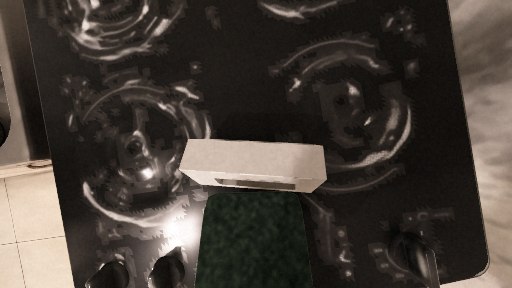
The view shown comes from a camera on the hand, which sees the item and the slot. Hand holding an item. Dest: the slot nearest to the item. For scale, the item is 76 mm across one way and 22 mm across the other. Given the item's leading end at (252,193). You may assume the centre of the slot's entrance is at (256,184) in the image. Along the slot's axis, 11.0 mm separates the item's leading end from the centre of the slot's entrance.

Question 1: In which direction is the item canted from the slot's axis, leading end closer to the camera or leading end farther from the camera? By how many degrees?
1° farther
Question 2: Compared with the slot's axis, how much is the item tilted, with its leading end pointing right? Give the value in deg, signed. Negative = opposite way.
-6
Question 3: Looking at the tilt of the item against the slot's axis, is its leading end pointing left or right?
left
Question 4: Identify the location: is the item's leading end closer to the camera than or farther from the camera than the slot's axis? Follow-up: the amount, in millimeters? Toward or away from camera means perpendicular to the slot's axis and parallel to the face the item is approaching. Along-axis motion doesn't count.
Unclear from this view: somewhere between 15.0 mm closer and 2.0 mm farther. A closer look or another angle would help.
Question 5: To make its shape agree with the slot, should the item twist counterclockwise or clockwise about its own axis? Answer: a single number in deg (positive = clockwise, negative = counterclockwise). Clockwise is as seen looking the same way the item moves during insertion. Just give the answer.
-2
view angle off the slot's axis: 76°
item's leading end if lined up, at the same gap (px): (255,196)
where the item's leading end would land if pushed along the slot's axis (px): (254,181)
